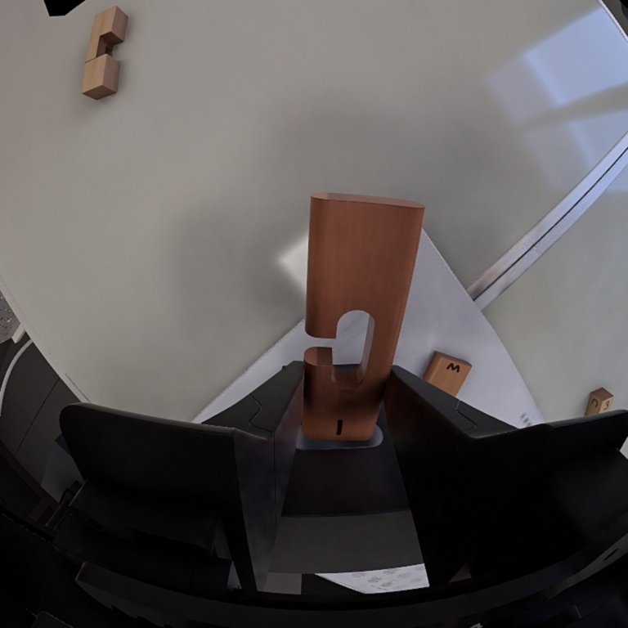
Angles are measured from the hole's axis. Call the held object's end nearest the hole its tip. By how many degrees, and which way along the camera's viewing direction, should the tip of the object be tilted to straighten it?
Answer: 14.8° toward the camera
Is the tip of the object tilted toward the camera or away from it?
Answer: away
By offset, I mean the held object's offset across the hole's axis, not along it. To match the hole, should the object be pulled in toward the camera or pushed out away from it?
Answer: Pushed out
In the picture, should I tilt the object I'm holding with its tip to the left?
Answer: No
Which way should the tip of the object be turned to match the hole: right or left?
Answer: Right
